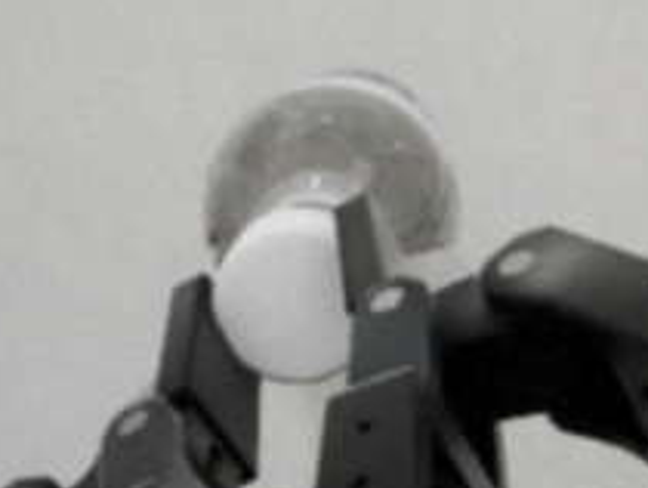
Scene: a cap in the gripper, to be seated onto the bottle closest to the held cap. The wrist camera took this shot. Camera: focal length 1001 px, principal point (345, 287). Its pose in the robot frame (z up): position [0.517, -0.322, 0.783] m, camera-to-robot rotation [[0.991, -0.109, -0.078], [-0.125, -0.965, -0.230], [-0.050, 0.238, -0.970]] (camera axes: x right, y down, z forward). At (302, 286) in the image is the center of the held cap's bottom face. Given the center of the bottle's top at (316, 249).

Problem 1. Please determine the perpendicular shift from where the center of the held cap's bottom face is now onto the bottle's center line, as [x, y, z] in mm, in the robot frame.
[1.0, 1.6, 0.0]

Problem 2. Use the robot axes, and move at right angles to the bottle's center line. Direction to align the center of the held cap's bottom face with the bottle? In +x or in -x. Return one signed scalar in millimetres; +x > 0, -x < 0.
+1.0

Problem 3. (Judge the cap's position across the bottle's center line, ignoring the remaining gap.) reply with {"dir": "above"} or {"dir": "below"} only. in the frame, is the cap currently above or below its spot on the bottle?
{"dir": "below"}

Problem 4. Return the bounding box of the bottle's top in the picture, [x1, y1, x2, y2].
[243, 175, 391, 321]

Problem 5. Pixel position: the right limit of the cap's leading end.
(382, 287)

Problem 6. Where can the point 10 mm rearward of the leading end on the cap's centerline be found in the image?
(296, 300)

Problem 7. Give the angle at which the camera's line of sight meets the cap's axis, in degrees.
15

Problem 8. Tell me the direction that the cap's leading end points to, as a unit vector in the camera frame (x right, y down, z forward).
[0.05, -0.24, 0.97]

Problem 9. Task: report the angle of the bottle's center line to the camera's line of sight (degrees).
12

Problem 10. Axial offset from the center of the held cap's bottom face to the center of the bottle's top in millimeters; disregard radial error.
Hard to tell when looking along the axis: roughly 12 to 34 mm. A look from the side would settle it.

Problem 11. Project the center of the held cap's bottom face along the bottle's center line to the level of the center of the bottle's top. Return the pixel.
(313, 257)

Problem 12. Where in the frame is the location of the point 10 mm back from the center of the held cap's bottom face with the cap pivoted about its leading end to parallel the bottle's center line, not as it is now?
(297, 299)
